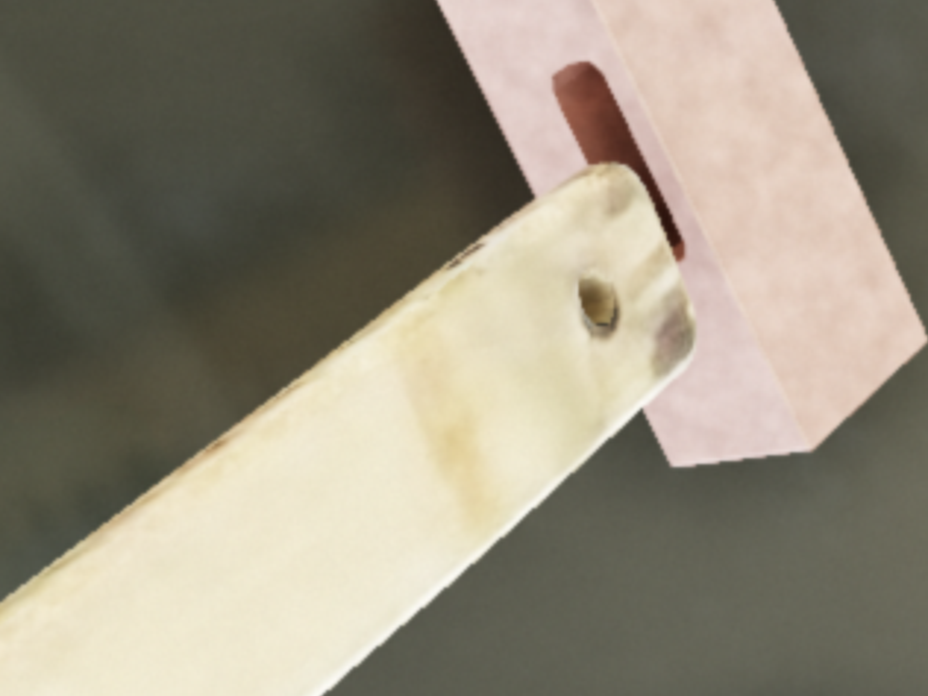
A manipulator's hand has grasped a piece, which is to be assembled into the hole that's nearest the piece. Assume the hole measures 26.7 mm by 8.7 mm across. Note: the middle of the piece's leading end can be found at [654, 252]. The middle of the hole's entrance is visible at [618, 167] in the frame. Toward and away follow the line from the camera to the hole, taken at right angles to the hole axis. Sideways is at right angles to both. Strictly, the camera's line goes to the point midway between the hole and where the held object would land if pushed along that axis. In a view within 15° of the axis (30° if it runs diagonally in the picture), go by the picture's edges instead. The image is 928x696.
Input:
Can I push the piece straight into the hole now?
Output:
Not yet. Tilt the piece's tail end 10 deg to the far side, pivoting on its leading end. Roll it 3 deg counterclockwise, as seen from its tail end. Shift the piece 10.1 mm toward the top of the picture and 6.0 mm to the far side. Then push it straight in.
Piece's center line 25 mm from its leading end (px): [538, 345]
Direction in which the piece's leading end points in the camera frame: [0.58, -0.47, 0.67]
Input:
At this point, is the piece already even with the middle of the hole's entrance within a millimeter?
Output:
No
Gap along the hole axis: 9.2 mm
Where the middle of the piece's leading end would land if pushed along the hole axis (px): [701, 214]
